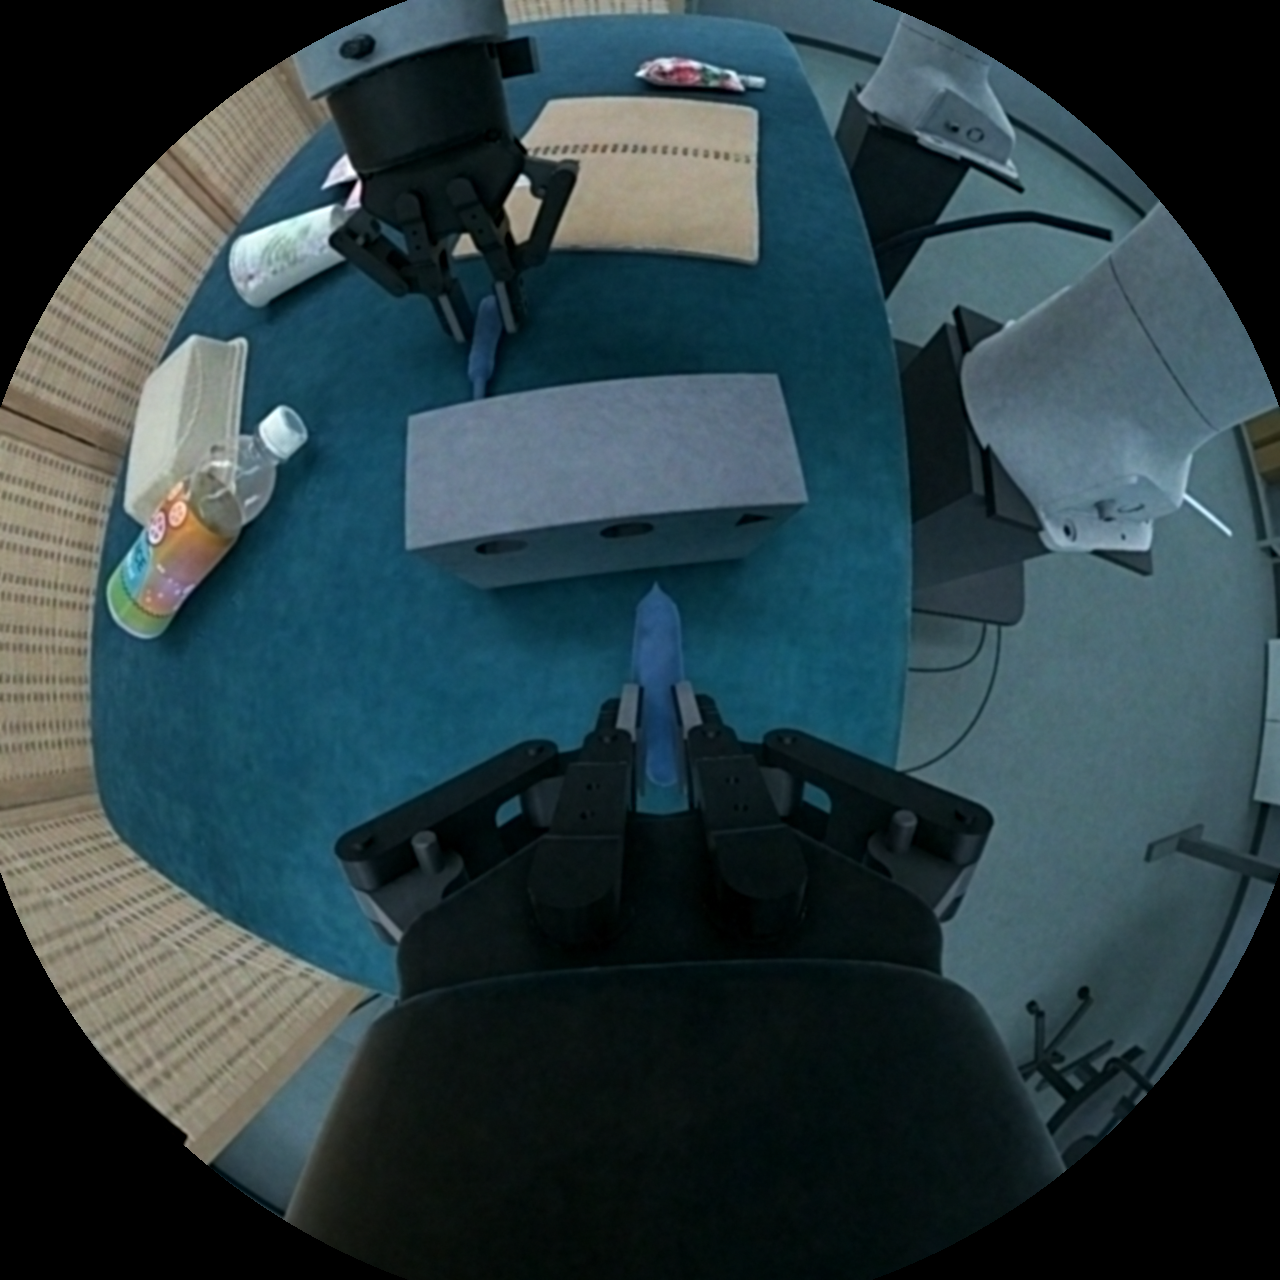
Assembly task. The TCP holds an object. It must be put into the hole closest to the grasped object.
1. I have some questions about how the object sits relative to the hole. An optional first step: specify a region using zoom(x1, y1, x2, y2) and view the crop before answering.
zoom(420, 470, 780, 830)
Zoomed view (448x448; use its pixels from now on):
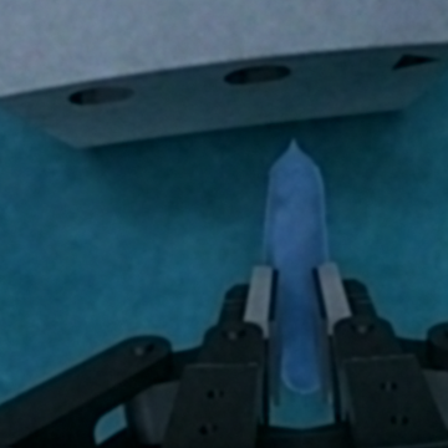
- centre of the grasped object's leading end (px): (293, 137)
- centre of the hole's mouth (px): (258, 75)
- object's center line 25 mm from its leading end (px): (295, 231)
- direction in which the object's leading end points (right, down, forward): [-0.02, -1.00, -0.08]
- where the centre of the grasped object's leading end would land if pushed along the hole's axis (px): (284, 72)
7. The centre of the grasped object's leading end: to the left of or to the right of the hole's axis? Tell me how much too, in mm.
7.2 mm right
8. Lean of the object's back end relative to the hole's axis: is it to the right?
no
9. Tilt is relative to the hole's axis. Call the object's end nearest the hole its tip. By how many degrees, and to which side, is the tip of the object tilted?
6° to the right
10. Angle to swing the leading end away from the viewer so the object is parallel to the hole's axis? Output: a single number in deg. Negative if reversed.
+7
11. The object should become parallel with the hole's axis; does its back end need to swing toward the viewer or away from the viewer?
toward
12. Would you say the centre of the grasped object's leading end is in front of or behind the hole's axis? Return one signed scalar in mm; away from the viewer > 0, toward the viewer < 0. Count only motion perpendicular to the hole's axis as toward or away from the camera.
+0.3
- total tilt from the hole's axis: 9°
